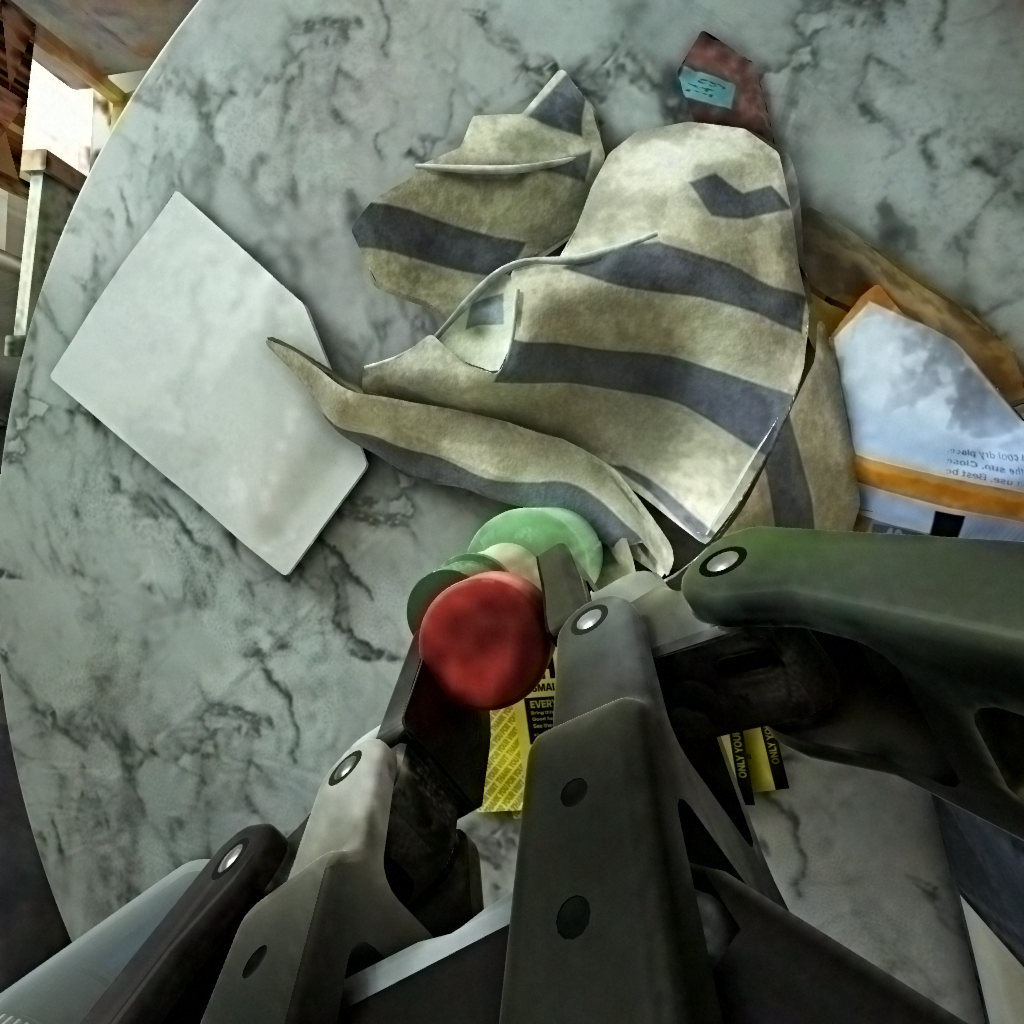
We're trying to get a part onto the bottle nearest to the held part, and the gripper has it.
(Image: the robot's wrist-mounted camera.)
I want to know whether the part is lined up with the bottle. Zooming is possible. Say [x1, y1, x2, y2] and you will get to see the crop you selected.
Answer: [360, 500, 660, 800]
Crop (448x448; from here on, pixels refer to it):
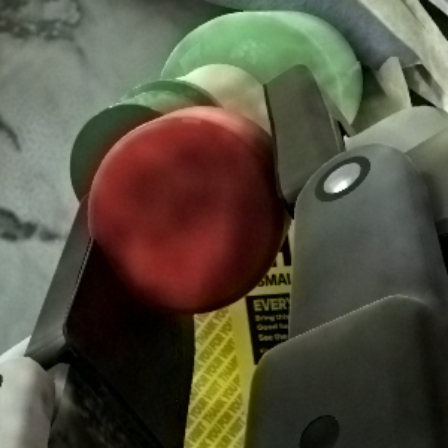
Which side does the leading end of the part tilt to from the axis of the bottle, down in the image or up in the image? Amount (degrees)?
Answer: down, 0.2°
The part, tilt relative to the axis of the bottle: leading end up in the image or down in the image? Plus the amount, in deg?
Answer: down, 0.2°
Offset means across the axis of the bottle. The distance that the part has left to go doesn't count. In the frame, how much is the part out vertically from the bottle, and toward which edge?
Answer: 1.7 mm, toward the bottom edge
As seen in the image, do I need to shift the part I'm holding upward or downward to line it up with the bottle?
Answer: upward
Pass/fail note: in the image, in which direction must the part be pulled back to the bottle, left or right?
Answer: Left
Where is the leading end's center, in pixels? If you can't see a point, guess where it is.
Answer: (204, 194)
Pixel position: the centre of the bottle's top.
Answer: (131, 170)
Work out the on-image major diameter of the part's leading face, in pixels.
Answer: 179 px
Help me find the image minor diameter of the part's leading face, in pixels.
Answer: 173 px
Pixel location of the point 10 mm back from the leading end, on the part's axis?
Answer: (187, 212)
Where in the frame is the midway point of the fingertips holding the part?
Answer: (228, 179)
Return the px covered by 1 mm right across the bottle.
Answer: 6.1
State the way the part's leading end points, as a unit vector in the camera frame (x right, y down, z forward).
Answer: [0.19, 0.00, 0.98]
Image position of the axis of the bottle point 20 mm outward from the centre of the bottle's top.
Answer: (82, 201)
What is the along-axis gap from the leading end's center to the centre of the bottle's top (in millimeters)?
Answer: 6.4 mm
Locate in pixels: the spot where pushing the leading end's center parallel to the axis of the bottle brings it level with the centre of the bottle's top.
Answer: (213, 185)
